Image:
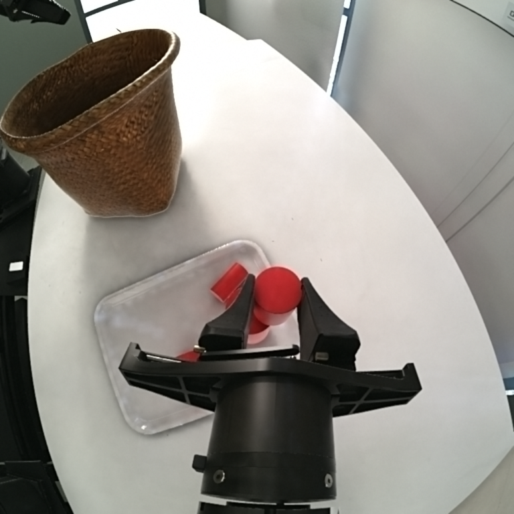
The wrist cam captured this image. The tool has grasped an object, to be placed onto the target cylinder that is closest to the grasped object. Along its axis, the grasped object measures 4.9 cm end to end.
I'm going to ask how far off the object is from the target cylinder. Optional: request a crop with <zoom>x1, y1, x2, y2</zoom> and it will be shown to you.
<zoom>180, 210, 350, 380</zoom>
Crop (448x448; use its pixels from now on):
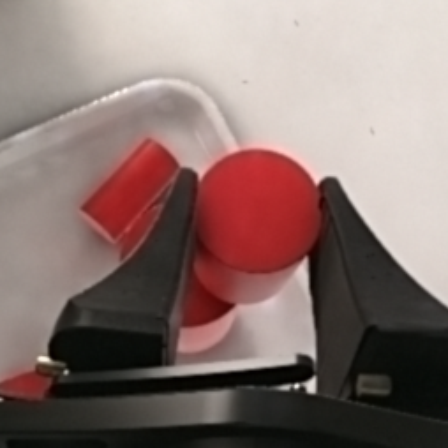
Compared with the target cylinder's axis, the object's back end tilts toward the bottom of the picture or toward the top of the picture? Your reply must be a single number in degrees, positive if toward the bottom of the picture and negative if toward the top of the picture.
0
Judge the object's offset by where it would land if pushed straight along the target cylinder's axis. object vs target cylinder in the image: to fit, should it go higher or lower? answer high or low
low
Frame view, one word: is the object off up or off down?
up
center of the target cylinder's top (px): [185, 261]
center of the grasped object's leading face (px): [244, 253]
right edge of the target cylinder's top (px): [252, 261]
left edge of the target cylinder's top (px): [118, 260]
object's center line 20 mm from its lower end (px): [249, 237]
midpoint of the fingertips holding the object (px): [255, 209]
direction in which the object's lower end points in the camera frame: [-0.02, 0.42, 0.91]
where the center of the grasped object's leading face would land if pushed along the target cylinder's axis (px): [243, 256]
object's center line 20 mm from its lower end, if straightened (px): [249, 237]
